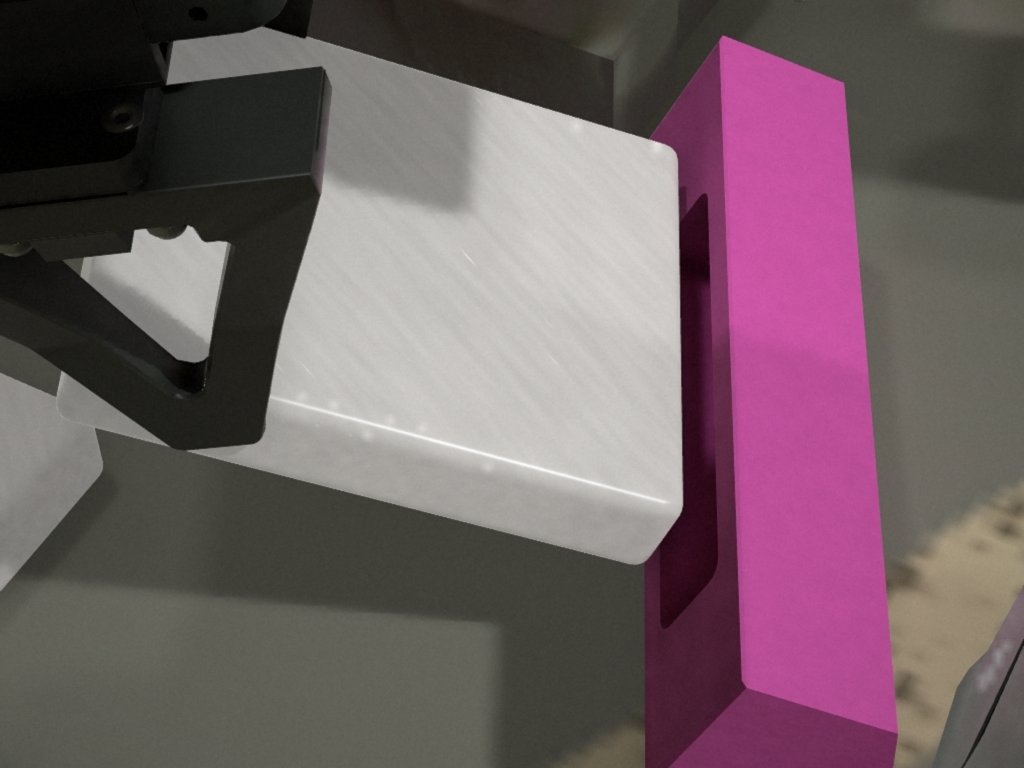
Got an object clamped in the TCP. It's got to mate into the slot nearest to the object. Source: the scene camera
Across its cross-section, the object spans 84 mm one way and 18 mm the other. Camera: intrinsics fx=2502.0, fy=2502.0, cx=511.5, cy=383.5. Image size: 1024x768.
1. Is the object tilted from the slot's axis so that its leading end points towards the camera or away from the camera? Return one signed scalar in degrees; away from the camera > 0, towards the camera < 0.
-3.1
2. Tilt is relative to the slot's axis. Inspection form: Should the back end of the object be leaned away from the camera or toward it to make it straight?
The back end should be leaned 3.1° toward the camera.
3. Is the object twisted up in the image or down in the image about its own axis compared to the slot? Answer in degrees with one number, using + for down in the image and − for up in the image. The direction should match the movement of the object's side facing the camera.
+0.7
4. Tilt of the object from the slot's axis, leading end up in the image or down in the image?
up
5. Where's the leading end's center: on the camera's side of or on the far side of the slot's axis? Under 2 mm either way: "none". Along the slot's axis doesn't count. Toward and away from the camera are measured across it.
far side
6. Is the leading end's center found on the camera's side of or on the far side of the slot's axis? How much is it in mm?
9.2 mm to the far side
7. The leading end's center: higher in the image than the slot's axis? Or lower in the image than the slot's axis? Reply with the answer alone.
higher
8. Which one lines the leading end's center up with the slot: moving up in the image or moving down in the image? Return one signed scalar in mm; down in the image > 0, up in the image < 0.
+7.1
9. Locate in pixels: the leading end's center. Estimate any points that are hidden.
(664, 348)
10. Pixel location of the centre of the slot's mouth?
(685, 399)
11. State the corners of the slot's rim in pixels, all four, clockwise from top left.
(707, 185), (718, 572), (660, 636), (656, 253)
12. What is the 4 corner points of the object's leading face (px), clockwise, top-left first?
(681, 146), (687, 512), (645, 571), (644, 207)
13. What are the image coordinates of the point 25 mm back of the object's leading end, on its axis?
(528, 310)
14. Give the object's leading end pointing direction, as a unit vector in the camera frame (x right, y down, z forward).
[0.93, 0.25, 0.25]
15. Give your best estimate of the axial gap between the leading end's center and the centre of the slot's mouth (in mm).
3.0
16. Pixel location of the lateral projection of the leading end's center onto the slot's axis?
(669, 394)
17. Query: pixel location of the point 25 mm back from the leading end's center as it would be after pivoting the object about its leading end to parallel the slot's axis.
(533, 303)
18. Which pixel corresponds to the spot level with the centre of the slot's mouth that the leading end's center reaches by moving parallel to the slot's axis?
(680, 354)
